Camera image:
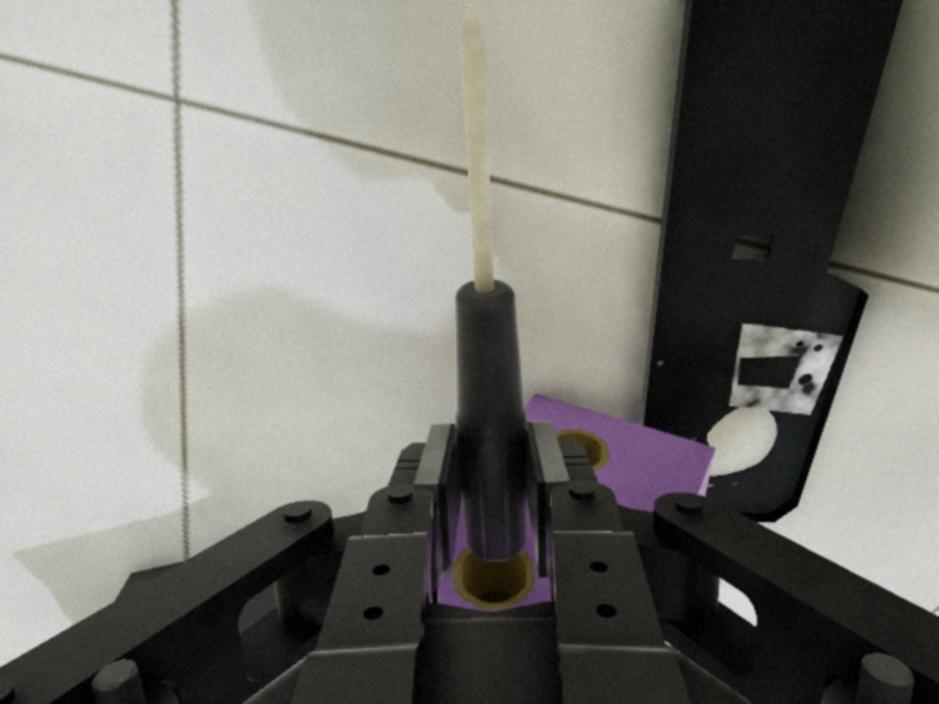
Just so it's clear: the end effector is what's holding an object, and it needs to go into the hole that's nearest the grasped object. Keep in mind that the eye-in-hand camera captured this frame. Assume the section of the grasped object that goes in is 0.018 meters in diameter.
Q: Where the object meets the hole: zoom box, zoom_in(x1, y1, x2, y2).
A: zoom_in(340, 354, 690, 704)
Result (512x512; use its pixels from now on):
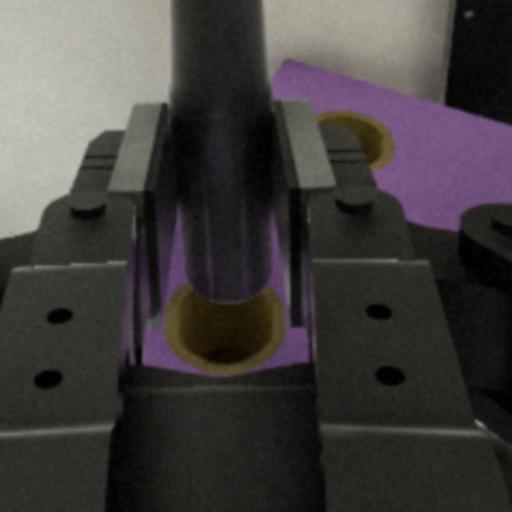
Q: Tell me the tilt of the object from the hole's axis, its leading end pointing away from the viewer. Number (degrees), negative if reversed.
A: 0
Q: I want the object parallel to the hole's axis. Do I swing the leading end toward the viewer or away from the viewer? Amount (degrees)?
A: 0 deg
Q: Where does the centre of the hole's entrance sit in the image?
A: [224, 320]
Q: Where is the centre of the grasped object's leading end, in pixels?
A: [229, 275]
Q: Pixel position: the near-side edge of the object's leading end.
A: [230, 309]
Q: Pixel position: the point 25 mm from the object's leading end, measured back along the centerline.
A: [224, 183]
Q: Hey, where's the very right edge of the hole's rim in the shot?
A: [274, 318]
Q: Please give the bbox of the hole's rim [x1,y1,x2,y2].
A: [176, 280, 273, 364]
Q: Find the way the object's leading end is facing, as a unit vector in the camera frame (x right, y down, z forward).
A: [0.06, 0.85, 0.53]
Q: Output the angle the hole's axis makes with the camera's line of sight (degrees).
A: 37
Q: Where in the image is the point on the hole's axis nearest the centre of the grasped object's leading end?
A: [222, 275]
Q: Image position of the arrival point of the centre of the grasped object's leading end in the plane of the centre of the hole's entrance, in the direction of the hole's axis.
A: [231, 320]
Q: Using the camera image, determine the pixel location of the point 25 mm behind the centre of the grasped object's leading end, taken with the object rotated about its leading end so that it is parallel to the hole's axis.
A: [225, 184]
